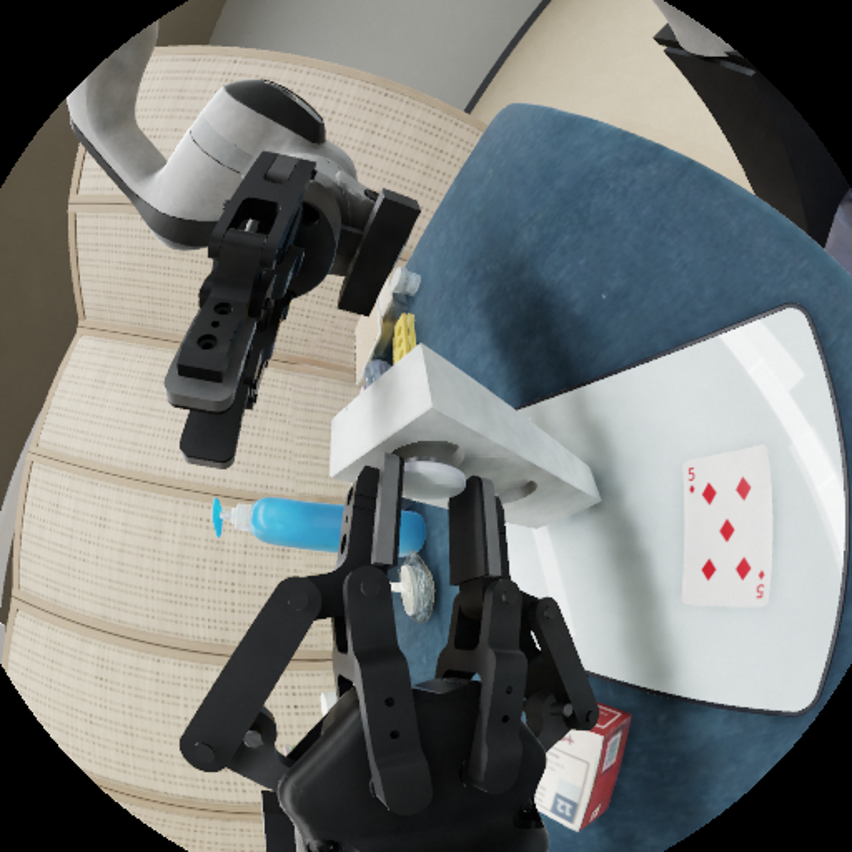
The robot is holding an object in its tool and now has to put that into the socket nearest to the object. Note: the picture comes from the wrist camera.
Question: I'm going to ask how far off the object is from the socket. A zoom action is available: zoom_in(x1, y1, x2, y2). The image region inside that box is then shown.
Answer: zoom_in(350, 370, 520, 540)
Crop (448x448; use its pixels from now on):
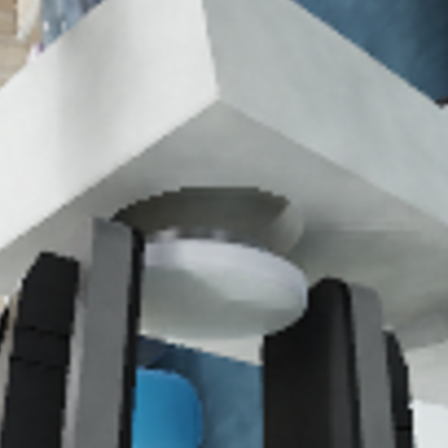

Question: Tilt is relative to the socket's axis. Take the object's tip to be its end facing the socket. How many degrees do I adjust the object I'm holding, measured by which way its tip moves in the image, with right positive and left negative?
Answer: -10°

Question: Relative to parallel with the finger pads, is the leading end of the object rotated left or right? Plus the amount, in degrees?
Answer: 1° left

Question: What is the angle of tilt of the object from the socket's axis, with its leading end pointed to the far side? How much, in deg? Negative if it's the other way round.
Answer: -4

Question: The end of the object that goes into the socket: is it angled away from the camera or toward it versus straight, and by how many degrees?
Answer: Toward the camera, 4°

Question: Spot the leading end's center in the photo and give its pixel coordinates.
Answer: [202, 255]

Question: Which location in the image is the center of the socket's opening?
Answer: [199, 241]

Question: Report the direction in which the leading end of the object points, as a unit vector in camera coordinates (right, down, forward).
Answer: [0.05, -0.86, 0.50]

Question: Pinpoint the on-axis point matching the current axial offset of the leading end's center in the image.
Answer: [201, 261]

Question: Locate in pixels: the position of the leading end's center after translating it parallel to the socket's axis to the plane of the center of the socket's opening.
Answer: [199, 236]
